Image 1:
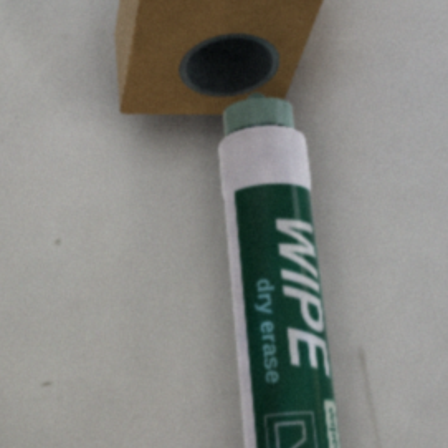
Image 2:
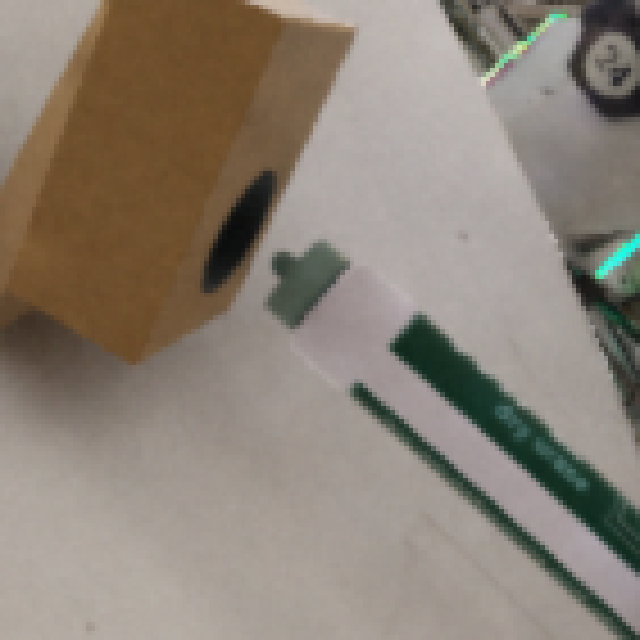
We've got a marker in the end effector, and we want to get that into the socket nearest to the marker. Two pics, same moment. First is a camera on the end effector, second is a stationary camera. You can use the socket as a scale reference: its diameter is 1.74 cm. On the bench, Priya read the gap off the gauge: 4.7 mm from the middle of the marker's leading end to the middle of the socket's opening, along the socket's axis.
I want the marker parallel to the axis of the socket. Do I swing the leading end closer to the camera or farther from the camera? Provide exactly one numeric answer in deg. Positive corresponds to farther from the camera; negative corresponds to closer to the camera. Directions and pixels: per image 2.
4

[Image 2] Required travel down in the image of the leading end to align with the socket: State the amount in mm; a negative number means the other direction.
-0.6

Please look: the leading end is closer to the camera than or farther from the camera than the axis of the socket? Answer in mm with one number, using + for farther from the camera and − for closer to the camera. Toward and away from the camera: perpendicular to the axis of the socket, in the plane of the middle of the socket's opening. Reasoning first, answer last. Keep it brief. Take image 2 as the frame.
Image 2: leading end at (274, 256), socket at (239, 232)
Image 1: leading end at (255, 93), socket at (229, 66)
Let g be the gap along the axis, d the offset away from image 2's camera, and s the offset downward in image 2
s ≈ 0.6 mm
In image 2 it looks 6.0 mm out along the axis: 0.97 g + 0.25 d = 6.0
In image 1 it looks 4.3 mm across the axis (right is positive): 0.82 d - 0.57 s = 4.3
Solving: g = 4.7 mm, d = 5.7 mm
Answer: 5.7

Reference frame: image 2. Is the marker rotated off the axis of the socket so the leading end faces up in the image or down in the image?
Up

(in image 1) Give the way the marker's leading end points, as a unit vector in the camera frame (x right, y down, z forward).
[-0.06, -0.91, 0.42]

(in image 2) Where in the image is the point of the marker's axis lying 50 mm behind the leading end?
(529, 481)

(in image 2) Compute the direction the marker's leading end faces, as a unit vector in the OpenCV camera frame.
[-0.73, -0.66, 0.16]

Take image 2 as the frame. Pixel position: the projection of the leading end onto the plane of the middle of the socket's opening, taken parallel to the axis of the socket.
(246, 241)

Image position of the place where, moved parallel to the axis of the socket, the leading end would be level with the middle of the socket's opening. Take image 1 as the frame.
(252, 74)
